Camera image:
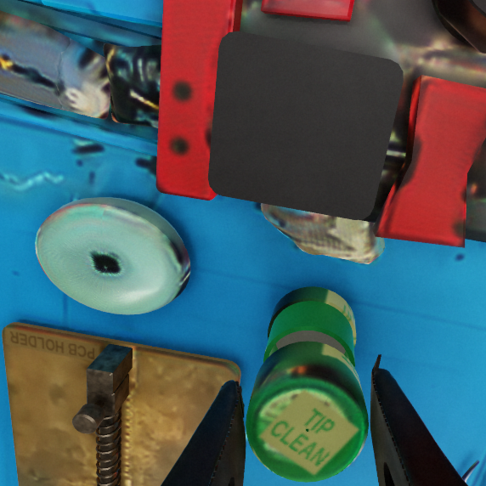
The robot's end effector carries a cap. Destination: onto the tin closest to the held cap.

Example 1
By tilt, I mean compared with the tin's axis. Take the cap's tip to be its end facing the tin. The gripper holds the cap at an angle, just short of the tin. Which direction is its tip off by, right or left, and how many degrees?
Left, 3 degrees

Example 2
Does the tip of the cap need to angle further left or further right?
Further right

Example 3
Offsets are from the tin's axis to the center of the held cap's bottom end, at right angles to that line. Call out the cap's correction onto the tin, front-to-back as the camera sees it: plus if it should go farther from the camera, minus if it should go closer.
-5 mm

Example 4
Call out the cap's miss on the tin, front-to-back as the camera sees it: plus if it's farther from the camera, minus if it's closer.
+5 mm

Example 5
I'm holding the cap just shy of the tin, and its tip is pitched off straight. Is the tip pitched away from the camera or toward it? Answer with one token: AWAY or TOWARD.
AWAY

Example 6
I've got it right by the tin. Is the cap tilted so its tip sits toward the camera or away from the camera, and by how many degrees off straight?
Tip away from the camera, 13°
